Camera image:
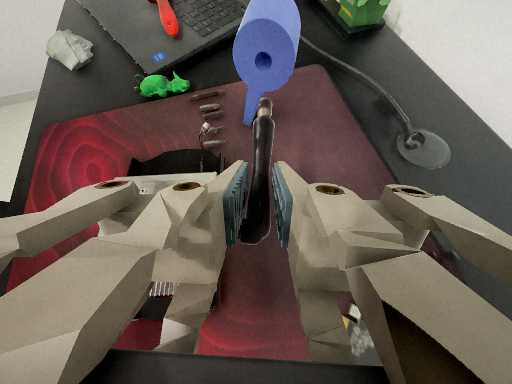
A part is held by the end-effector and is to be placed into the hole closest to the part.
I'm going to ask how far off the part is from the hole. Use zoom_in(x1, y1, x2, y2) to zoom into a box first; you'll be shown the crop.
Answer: zoom_in(190, 40, 340, 190)
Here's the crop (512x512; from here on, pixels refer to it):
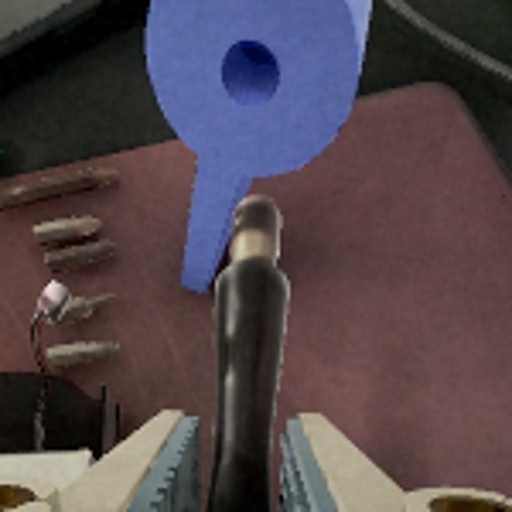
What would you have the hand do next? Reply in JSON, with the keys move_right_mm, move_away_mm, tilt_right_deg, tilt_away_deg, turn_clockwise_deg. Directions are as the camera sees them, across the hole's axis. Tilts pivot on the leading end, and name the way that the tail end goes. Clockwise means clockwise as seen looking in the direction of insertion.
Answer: {"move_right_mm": -9.5, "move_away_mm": -7.1, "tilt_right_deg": -6, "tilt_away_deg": 3, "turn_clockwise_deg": 0}
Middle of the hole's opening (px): (250, 75)
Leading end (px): (257, 212)
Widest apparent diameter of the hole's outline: 68 px
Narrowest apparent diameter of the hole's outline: 58 px
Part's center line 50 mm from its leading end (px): (243, 392)
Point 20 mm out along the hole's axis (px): (234, 132)
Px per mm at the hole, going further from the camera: 4.7
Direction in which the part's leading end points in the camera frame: [0.08, -0.93, 0.35]
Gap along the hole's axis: 32.3 mm
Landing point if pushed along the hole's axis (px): (279, 118)
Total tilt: 7 deg
